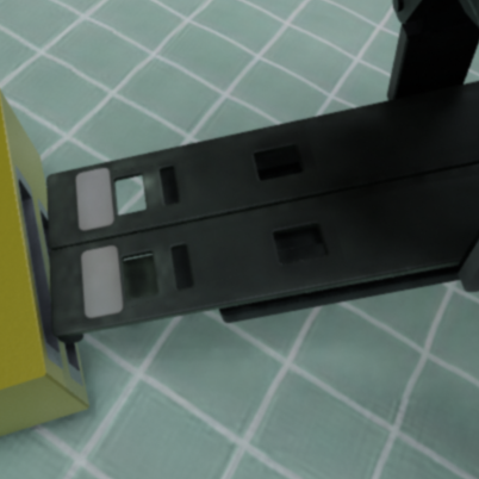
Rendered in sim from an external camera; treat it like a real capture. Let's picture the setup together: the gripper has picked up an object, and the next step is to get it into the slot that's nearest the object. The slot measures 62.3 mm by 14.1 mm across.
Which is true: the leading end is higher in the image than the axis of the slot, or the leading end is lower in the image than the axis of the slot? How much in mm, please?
0 mm
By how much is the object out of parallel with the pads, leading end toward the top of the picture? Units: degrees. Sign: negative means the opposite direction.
-0.2
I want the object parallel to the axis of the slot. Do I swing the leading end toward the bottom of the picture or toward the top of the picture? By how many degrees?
5.9 degrees down
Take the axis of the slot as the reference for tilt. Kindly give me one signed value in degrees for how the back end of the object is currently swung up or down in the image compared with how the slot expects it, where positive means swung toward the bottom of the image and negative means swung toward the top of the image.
+5.9°
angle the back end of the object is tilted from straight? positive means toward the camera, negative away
+5.5°
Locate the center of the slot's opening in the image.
(37, 261)
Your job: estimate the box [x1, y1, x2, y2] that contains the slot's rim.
[17, 176, 60, 354]
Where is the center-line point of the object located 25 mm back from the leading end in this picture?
(125, 241)
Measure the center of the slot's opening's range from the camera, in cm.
20.4 cm
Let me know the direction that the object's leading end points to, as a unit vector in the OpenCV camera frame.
[-0.97, 0.20, 0.10]
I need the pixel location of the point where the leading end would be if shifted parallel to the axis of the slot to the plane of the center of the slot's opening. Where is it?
(37, 260)
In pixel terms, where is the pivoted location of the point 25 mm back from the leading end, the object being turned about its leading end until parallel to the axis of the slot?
(124, 233)
